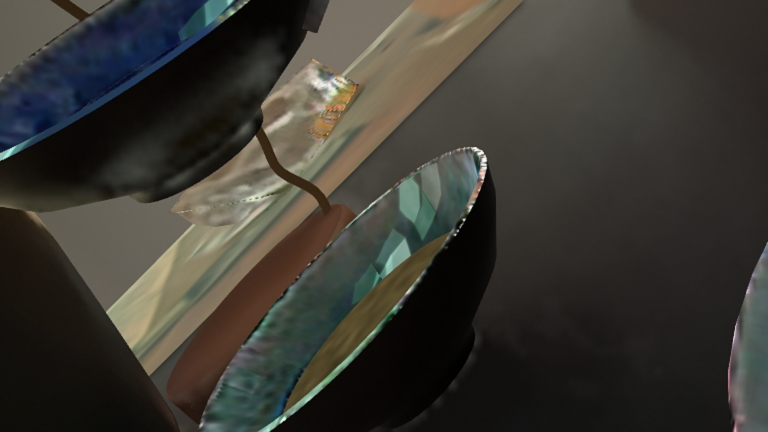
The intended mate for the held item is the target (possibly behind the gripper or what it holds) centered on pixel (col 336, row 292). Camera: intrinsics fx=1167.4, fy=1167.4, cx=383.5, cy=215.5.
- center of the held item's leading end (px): [198, 155]
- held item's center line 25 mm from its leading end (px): [122, 45]
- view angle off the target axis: 77°
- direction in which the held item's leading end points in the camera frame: [0.49, 0.78, 0.40]
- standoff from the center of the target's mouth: 41.4 mm
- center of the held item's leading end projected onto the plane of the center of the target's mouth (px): [353, 300]
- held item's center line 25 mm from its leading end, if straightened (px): [98, 63]
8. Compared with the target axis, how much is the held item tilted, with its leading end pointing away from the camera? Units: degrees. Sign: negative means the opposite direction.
13
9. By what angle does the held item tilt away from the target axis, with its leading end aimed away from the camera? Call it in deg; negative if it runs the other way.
13
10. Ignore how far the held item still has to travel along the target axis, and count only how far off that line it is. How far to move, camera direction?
15.1 mm away from the camera.
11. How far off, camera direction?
15.1 mm too close to the camera.
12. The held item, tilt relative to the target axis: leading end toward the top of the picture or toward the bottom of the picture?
down
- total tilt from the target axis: 17°
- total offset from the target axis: 15.2 mm
